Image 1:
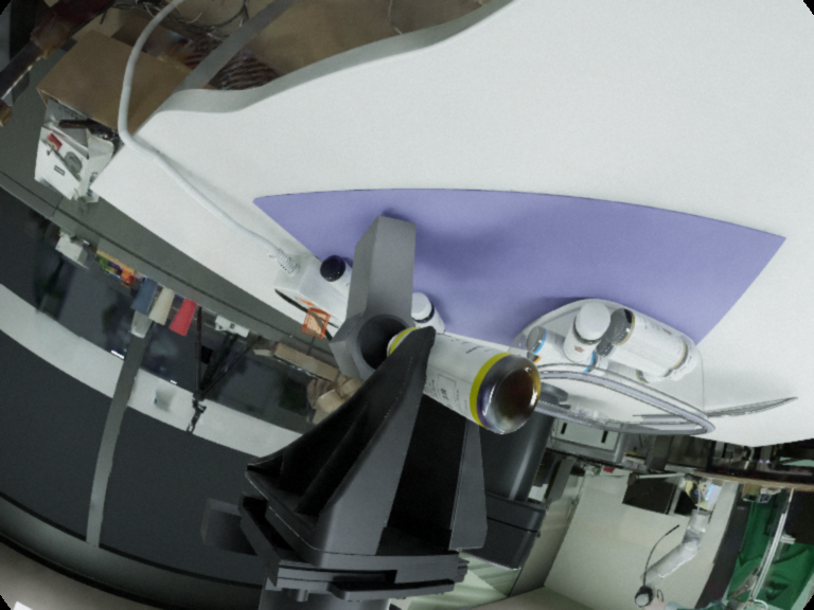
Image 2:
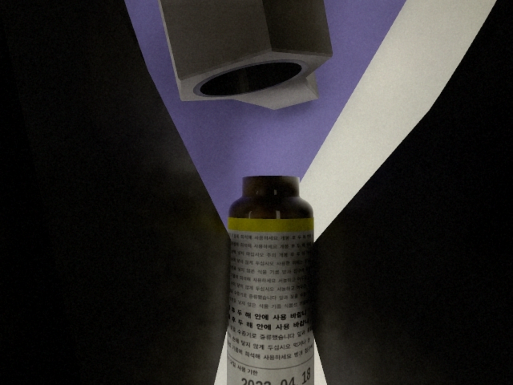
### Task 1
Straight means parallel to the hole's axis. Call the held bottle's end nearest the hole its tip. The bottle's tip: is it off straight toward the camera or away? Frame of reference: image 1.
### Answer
Toward, by 7°.
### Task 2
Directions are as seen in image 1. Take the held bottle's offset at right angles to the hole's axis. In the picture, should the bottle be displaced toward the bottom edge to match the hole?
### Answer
No
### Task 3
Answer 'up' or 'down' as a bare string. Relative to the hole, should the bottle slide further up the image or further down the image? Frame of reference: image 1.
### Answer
up
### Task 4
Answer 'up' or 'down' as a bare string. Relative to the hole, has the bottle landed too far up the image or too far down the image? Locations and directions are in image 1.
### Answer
down
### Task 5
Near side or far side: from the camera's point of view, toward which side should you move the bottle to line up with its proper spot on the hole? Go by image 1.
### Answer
Far side
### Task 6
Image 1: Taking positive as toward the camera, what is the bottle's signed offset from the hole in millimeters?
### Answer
+1.3 mm
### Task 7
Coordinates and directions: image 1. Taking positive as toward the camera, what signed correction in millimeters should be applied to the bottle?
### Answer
-1.3 mm
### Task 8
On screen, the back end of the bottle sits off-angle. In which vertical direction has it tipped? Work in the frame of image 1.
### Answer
Down
